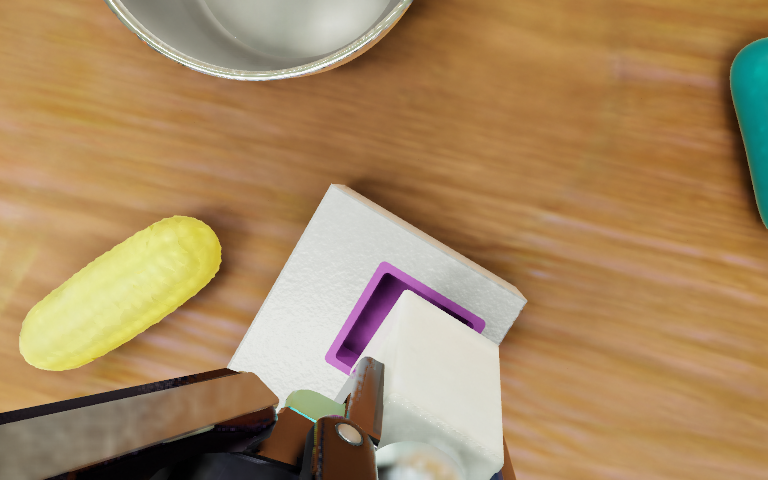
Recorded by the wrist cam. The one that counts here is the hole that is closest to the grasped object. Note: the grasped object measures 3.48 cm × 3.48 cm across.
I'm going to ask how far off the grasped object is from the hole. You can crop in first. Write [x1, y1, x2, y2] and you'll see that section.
[260, 130, 610, 480]
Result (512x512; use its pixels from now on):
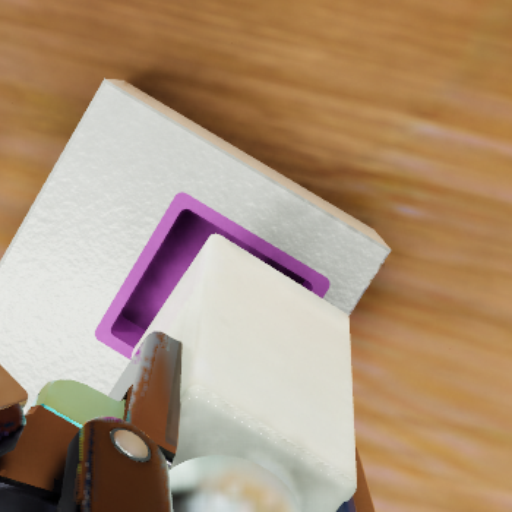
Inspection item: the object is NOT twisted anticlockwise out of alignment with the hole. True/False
True
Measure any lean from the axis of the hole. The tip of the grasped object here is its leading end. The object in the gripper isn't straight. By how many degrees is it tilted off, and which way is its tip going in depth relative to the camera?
9°, tip toward the camera
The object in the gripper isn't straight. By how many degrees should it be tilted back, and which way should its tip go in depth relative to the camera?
9°, tip away from the camera
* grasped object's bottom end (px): (238, 334)
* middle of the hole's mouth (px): (210, 309)
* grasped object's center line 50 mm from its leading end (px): (226, 479)
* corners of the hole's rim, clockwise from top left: (183, 206), (315, 285), (236, 410), (108, 332)
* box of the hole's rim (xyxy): [108, 206, 315, 410]
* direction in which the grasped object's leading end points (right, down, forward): [0.11, -0.24, 0.96]
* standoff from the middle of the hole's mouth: 16.1 mm
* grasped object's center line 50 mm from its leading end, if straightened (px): (231, 433)
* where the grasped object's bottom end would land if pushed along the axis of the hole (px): (240, 314)
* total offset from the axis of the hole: 7.2 mm
